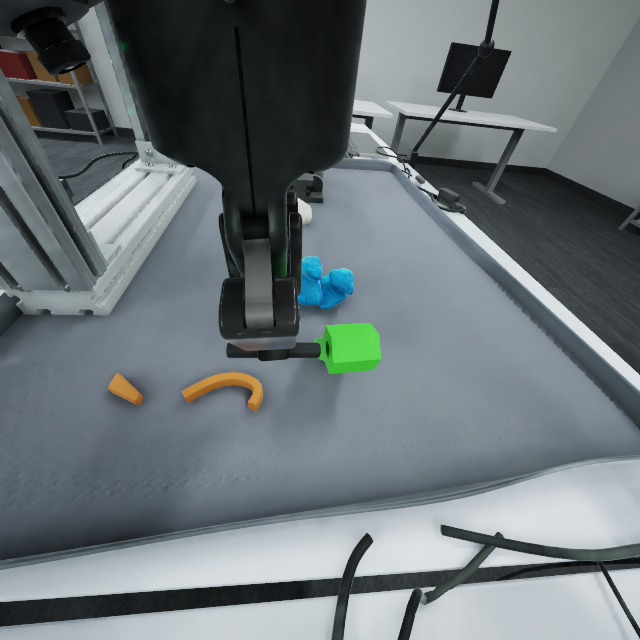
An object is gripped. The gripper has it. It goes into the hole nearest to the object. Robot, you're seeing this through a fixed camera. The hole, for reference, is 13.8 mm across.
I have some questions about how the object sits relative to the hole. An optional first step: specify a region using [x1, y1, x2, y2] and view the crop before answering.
[260, 300, 360, 400]
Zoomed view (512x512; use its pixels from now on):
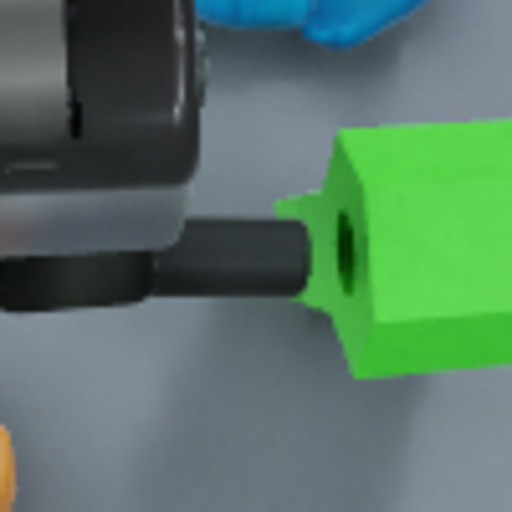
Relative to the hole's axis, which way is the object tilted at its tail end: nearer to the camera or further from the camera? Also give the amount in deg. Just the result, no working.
nearer, 1°
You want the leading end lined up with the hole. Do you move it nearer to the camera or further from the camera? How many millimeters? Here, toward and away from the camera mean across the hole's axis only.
Hard to tell from this view: probably between 7 mm nearer and 10 mm further. I'd look again from closer, or from another side.
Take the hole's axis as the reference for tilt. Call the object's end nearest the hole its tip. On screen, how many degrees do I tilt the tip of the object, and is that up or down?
4°, up
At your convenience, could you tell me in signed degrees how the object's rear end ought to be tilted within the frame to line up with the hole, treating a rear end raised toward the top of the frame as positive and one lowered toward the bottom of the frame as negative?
-4°
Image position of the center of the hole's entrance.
[345, 253]
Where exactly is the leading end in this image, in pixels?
[306, 257]
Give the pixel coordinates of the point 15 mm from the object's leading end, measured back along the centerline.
[206, 256]
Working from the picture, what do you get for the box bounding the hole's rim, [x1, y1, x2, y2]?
[335, 208, 355, 298]
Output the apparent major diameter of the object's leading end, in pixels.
78 px
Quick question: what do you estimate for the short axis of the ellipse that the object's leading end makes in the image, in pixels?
15 px
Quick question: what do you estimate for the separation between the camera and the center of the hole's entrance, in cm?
21.3 cm
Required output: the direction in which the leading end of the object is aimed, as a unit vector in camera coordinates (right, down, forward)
[0.98, 0.03, 0.20]
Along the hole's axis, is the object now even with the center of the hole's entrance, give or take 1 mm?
no
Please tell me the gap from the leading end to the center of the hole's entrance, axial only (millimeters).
7 mm
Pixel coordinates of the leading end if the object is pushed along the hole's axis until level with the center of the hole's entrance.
[351, 253]
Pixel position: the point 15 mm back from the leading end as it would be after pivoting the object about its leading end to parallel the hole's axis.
[206, 264]
